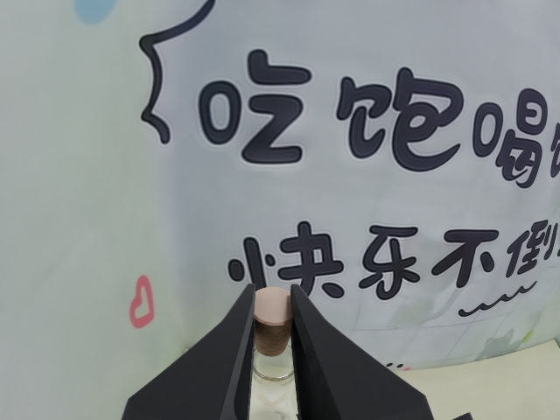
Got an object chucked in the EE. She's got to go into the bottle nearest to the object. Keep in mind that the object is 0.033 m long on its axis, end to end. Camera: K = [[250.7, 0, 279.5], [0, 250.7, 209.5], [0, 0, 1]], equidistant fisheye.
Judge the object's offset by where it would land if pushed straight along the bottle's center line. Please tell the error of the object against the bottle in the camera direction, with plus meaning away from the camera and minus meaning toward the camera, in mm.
+1.5 mm
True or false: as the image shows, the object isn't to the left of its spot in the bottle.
False
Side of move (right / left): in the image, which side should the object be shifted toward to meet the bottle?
Right
